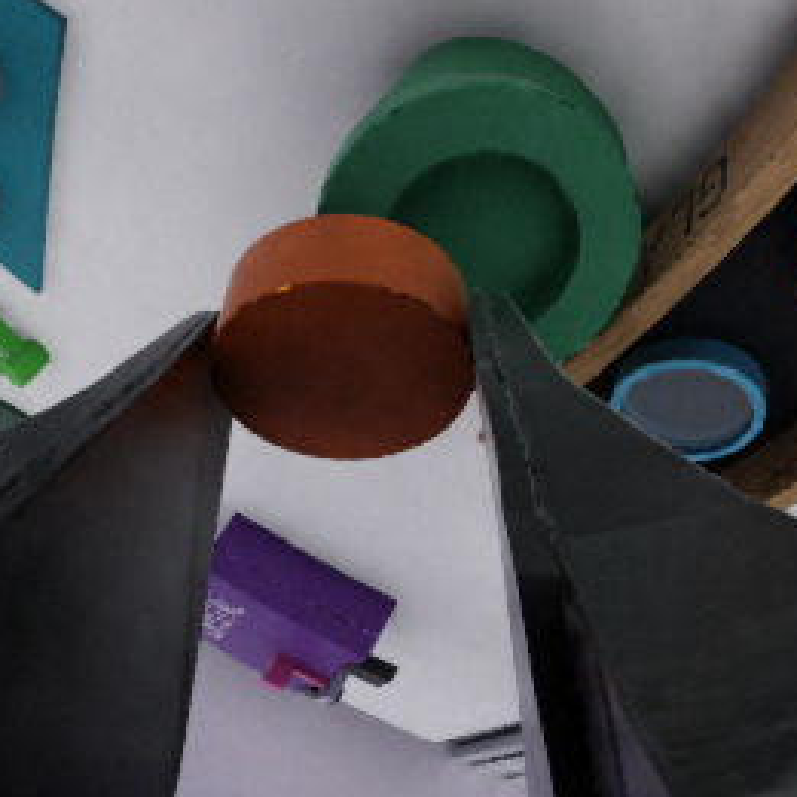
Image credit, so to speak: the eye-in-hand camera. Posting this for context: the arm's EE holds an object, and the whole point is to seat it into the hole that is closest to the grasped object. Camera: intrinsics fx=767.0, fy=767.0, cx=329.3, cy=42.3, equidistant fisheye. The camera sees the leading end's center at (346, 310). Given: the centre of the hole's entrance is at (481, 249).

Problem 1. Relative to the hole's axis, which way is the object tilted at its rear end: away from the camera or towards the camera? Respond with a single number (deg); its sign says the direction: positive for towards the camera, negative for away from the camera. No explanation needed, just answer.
-15
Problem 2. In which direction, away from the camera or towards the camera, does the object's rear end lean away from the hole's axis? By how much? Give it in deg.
away, 15°
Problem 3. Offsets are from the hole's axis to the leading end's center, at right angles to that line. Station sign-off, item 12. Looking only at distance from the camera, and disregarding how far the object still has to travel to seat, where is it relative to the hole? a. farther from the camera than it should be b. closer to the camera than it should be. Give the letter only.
b
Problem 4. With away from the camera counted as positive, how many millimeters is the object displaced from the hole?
-5.6 mm
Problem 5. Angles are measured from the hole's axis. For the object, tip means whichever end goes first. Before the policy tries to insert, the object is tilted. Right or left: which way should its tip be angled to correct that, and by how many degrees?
Left, 4 degrees
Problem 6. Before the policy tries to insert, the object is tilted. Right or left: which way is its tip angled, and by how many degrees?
Right, 4 degrees
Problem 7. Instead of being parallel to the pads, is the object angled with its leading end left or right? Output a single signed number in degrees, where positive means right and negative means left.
0
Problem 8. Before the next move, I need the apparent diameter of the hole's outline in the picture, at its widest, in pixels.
204 px
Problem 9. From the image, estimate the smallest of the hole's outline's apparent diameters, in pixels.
184 px
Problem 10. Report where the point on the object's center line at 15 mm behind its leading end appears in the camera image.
(340, 382)
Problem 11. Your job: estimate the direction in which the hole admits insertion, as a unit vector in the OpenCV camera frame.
[0.04, -0.11, 0.99]
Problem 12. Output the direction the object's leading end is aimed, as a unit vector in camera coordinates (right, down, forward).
[0.07, -0.37, 0.93]
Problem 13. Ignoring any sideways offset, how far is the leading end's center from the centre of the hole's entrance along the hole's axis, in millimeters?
27.3 mm
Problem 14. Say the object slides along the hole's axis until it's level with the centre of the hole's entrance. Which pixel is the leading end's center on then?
(349, 245)
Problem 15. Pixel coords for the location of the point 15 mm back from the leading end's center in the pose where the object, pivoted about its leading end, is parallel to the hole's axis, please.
(343, 359)
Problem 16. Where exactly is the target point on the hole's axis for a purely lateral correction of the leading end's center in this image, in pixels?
(507, 314)
